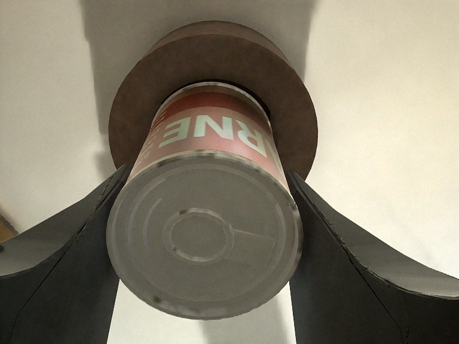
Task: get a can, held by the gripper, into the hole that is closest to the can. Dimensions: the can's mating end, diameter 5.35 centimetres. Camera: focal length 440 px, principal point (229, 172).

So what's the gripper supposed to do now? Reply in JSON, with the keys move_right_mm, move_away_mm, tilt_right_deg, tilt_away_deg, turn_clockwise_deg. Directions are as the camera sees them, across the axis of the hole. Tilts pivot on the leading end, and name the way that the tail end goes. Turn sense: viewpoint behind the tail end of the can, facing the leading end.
{"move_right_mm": 0.9, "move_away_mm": 0.9, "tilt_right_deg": 0, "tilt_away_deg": 1, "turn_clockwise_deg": 0}
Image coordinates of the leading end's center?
(211, 142)
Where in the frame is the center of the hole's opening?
(213, 142)
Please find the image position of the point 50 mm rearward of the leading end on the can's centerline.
(208, 194)
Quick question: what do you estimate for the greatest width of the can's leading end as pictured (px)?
123 px
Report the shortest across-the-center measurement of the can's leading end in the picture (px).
115 px
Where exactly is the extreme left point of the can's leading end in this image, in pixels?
(149, 138)
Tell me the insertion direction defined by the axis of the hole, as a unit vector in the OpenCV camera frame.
[-0.01, -0.43, 0.90]
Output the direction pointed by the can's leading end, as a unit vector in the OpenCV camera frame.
[-0.02, -0.41, 0.91]
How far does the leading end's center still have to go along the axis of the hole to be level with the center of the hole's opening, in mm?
2 mm
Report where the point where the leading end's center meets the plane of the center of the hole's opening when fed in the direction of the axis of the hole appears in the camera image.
(211, 140)
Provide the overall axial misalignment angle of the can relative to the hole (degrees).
1 deg
